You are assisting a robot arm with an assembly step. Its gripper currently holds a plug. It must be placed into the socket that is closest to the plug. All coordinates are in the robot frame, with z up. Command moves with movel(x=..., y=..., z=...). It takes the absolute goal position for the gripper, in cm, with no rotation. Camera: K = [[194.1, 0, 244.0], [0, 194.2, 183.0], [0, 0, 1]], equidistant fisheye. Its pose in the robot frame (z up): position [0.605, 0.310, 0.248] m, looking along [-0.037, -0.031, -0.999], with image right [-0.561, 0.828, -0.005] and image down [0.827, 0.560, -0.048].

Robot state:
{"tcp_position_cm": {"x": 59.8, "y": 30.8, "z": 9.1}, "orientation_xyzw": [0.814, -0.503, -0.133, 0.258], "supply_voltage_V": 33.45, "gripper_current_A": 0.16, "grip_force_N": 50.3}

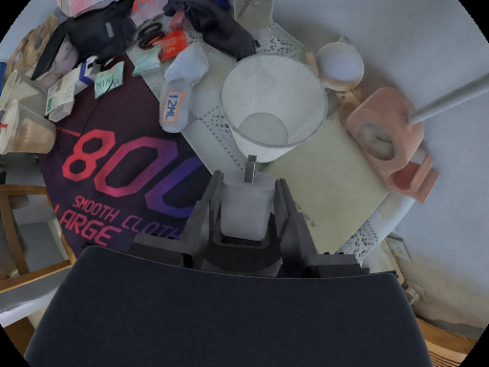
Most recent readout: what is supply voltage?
33.45 V
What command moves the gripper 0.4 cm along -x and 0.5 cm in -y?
movel(x=59.4, y=30.3, z=9.1)
